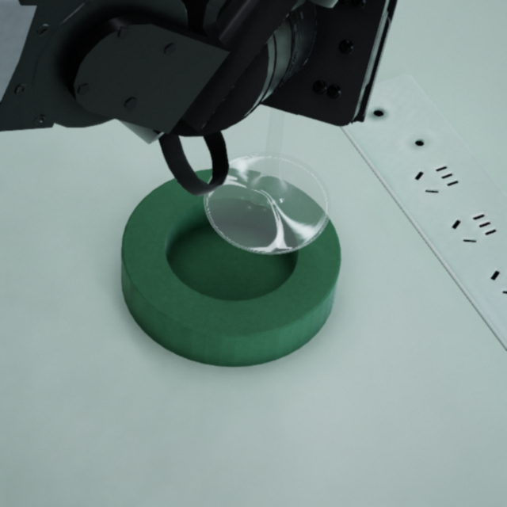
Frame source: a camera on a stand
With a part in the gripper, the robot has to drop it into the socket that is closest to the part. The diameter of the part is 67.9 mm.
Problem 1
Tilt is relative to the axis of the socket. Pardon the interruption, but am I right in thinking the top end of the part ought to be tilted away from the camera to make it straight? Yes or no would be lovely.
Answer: Yes
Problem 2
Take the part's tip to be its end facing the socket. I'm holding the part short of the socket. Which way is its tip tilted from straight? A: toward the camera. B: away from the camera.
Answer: B
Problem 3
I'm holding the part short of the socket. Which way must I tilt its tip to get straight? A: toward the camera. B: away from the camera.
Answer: A
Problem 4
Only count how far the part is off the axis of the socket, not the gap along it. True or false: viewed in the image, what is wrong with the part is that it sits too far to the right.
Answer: True
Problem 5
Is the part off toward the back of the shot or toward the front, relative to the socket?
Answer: Toward the back
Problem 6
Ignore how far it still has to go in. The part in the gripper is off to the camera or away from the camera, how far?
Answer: Away from the camera, 2.0 mm.
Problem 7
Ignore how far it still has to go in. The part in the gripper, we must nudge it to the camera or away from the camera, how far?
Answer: To the camera, 2.0 mm.
